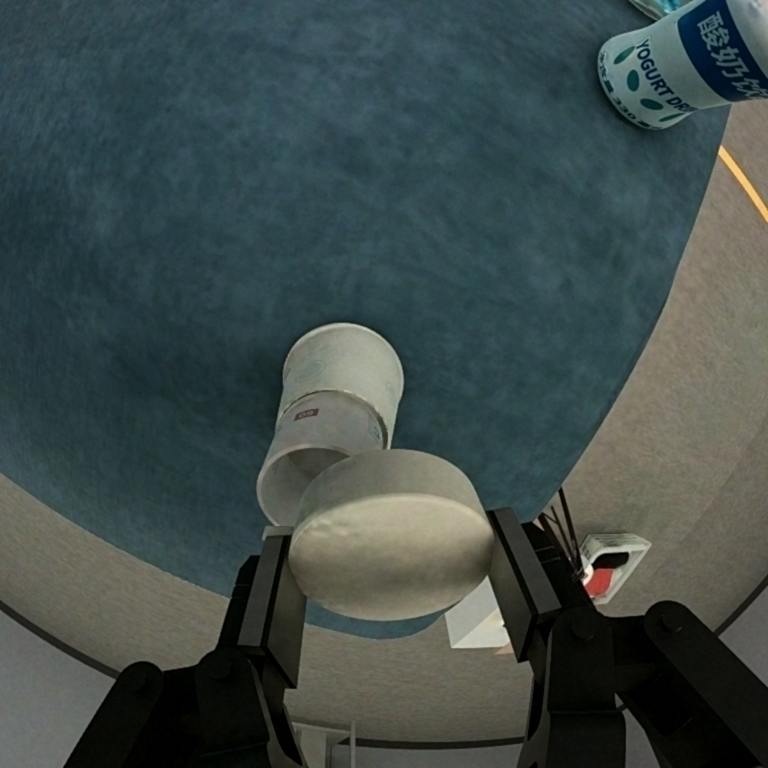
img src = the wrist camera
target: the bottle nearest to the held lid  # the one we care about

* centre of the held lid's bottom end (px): [389, 521]
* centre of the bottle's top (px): [320, 499]
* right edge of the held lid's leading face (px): [475, 520]
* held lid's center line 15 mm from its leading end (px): [393, 560]
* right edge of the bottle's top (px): [385, 503]
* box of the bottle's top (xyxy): [256, 443, 385, 544]
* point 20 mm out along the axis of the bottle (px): [314, 536]
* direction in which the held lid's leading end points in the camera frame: [-0.06, -0.43, 0.90]
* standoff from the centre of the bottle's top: 27 mm
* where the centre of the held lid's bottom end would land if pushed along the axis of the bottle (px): [385, 470]

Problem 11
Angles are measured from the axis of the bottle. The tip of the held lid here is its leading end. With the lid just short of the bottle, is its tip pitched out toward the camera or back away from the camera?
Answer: Out toward the camera

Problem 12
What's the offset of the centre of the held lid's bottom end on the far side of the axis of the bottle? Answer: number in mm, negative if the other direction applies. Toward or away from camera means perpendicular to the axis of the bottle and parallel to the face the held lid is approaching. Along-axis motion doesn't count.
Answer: -15

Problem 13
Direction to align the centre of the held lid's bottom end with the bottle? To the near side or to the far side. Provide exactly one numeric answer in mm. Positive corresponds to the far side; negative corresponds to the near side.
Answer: 15

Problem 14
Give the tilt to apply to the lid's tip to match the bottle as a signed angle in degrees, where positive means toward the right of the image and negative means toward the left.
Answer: +1.7°

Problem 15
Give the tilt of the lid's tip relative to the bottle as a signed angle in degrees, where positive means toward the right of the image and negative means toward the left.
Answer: -1.7°

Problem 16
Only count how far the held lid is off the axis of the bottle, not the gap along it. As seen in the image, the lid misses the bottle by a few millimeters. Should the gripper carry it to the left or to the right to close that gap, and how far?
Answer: To the left, 23 mm
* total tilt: 4.1°
